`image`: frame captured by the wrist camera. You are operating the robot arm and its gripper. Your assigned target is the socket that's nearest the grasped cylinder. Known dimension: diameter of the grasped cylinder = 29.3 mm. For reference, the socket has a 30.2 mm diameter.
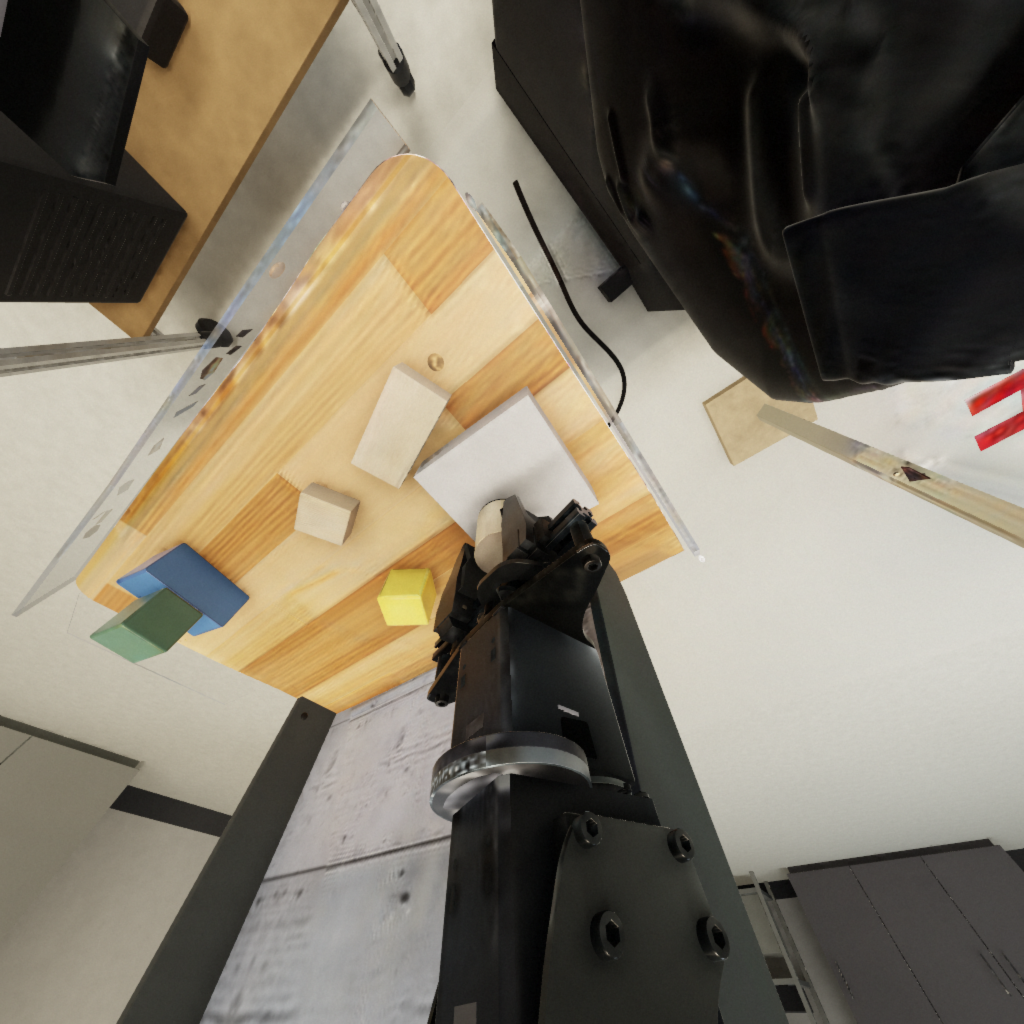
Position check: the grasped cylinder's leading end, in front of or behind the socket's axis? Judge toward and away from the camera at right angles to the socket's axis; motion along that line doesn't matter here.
In front
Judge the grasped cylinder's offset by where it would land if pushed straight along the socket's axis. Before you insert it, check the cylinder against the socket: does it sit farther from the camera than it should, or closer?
Closer
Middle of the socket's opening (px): (503, 520)
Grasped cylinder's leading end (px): (503, 521)
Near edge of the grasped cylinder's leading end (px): (504, 499)
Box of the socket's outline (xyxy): [478, 498, 529, 541]
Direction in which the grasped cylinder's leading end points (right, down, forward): [-0.04, -0.52, 0.85]
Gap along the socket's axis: 6 mm
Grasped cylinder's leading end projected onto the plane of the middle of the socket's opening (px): (503, 516)
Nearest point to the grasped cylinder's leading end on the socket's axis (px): (503, 526)
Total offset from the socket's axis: 3 mm
